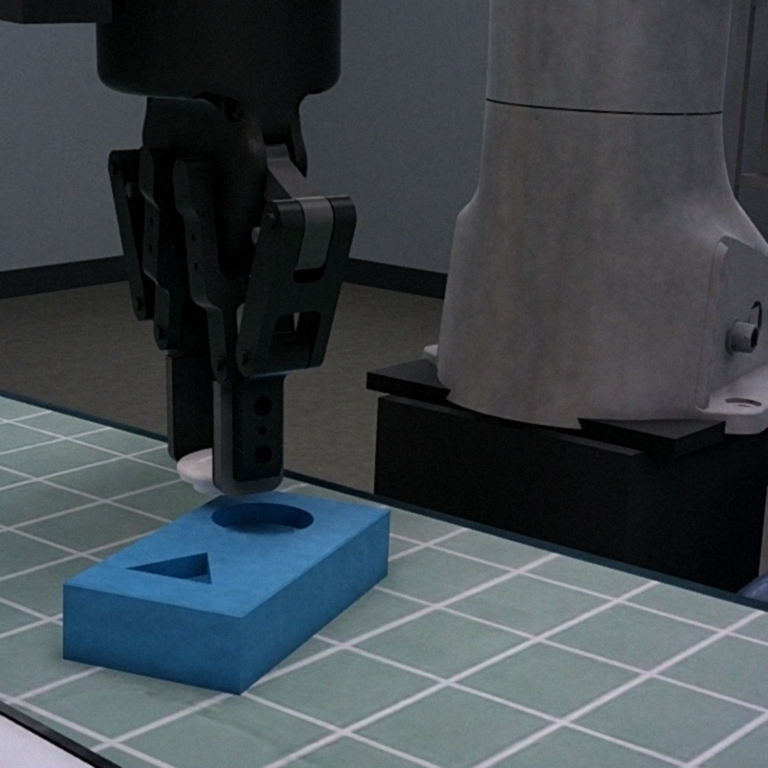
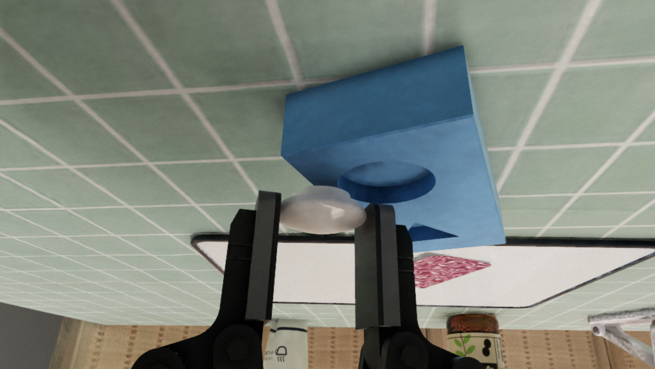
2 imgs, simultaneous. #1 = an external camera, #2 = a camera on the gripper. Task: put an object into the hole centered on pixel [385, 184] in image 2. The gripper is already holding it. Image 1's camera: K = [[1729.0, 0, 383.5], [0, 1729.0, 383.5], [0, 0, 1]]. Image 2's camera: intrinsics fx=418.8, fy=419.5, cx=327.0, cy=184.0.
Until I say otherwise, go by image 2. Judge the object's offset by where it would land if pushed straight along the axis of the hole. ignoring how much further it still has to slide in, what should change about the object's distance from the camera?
make it farther

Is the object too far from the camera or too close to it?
Too close to the camera, by 2 mm.

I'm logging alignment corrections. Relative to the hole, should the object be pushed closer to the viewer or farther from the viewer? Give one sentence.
It should be pushed farther from the viewer.

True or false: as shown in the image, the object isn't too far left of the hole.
False

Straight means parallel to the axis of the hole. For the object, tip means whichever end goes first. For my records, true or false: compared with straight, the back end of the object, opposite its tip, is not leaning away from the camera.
False

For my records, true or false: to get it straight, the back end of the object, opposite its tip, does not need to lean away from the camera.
True

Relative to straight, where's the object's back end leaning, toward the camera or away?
It's leaning away from the camera.
